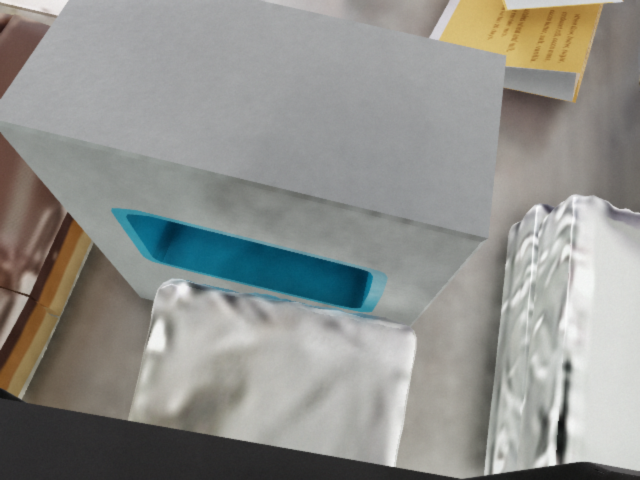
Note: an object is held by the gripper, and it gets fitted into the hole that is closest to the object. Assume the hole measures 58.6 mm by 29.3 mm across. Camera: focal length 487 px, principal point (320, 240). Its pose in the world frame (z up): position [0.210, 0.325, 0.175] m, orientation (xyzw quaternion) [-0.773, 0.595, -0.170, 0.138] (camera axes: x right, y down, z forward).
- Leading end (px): (292, 298)
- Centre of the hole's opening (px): (252, 265)
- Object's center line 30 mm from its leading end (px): (264, 432)
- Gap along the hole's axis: 7 mm
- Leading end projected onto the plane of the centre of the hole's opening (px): (300, 269)

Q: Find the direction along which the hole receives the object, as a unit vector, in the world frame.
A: [1.00, 0.00, 0.00]

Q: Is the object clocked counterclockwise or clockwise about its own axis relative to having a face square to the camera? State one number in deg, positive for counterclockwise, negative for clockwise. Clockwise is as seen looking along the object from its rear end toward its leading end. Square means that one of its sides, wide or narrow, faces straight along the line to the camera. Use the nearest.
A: -4

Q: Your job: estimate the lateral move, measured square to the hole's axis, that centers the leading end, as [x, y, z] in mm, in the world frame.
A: [0.0, 11.9, -5.7]

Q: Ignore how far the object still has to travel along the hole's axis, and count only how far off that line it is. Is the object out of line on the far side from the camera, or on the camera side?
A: On the camera side, 7 mm.

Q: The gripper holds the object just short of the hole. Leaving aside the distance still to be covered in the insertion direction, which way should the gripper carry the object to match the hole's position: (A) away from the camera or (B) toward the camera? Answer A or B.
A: A

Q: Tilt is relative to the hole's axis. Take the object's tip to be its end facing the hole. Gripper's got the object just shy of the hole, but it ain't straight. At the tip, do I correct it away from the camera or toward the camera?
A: Away

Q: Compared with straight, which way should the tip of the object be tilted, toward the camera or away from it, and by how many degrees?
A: Away from the camera, 18°

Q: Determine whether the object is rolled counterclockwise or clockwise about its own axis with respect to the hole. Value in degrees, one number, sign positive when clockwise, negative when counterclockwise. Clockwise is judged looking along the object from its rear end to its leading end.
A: 8

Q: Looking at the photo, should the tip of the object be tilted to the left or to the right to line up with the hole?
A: To the right.

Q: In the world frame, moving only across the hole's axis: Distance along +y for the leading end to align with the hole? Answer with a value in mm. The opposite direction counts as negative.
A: 12
